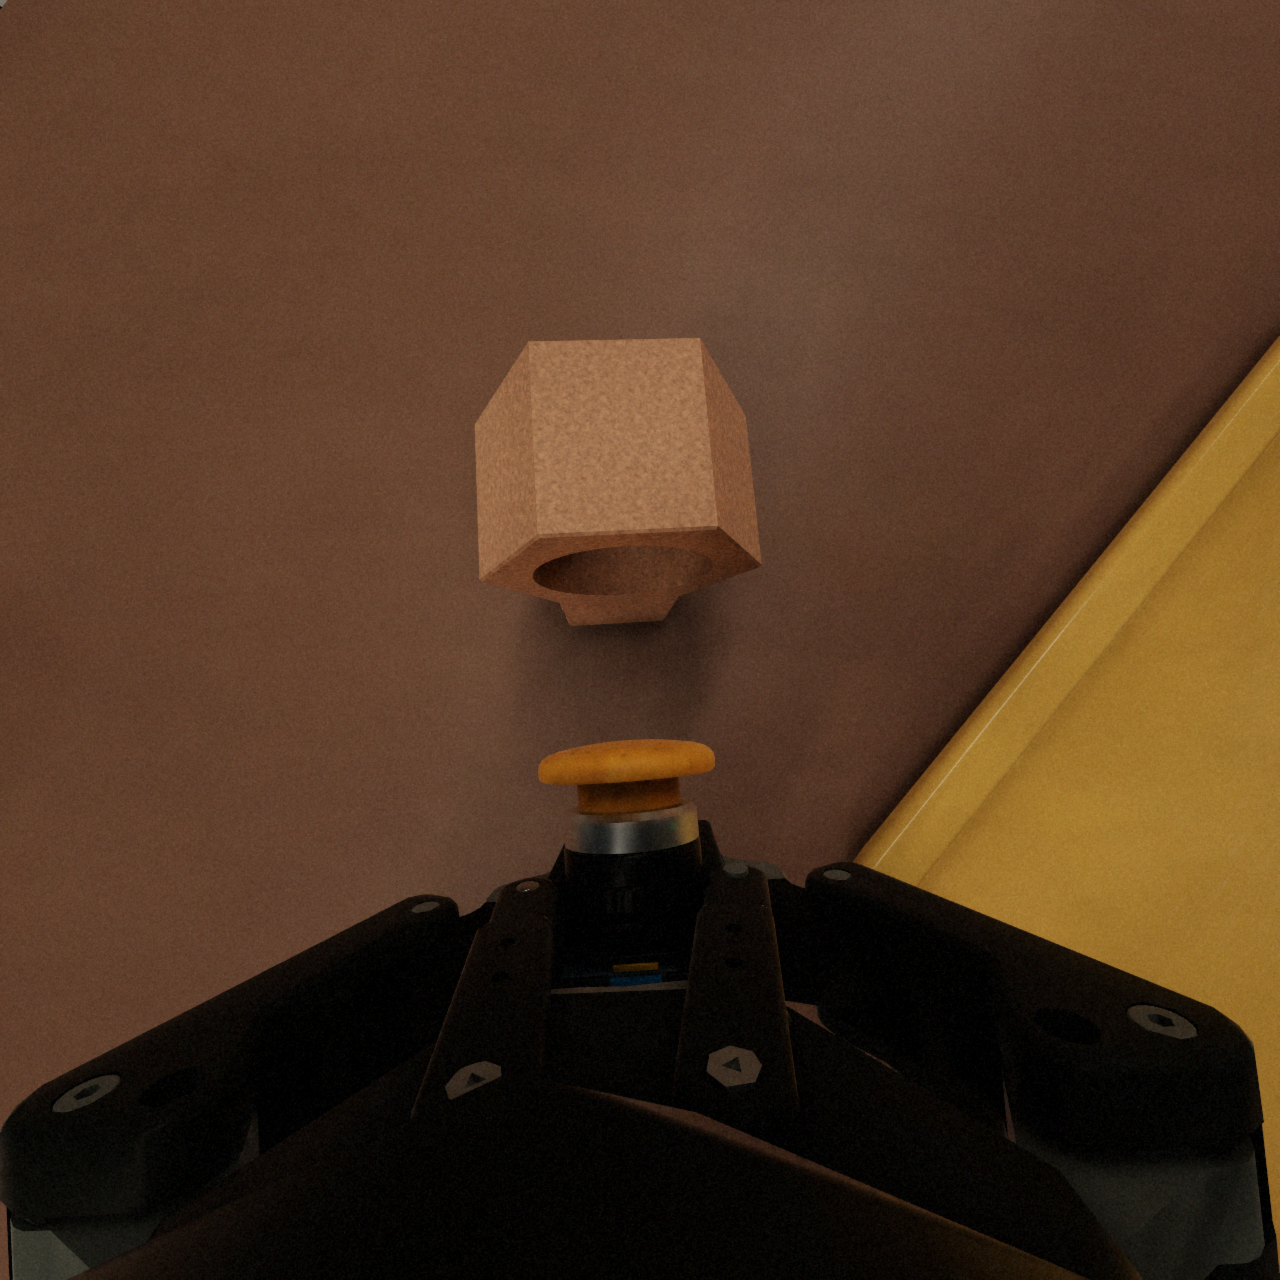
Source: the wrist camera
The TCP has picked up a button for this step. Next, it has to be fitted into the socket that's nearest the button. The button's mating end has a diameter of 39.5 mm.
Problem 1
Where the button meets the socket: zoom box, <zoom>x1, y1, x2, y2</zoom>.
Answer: <zoom>220, 340, 950, 1070</zoom>
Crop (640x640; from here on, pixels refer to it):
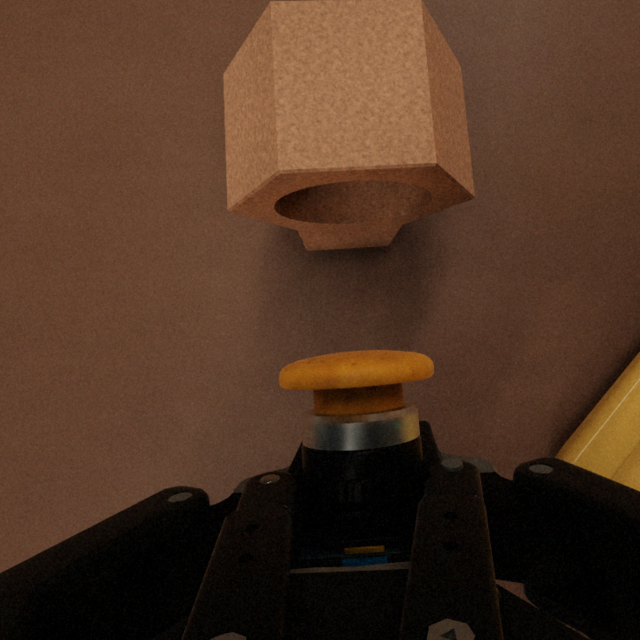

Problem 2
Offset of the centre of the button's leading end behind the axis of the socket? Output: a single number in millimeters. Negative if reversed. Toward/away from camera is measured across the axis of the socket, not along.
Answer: -5

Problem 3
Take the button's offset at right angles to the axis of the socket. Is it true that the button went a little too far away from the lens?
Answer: No

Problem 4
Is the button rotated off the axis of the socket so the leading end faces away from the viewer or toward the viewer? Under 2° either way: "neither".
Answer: neither

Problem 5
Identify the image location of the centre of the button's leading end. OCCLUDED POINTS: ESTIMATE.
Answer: (355, 350)

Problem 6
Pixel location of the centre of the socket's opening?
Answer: (353, 205)

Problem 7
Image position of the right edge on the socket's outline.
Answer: (431, 200)

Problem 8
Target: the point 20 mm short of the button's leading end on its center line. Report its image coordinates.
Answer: (360, 431)

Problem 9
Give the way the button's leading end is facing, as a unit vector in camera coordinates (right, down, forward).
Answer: [-0.07, -0.98, 0.16]

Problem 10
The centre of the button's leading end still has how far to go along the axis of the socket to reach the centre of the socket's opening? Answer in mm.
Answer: 40 mm

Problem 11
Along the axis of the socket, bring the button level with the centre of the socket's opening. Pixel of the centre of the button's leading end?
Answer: (345, 201)

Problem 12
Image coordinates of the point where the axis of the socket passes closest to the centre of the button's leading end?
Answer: (363, 349)
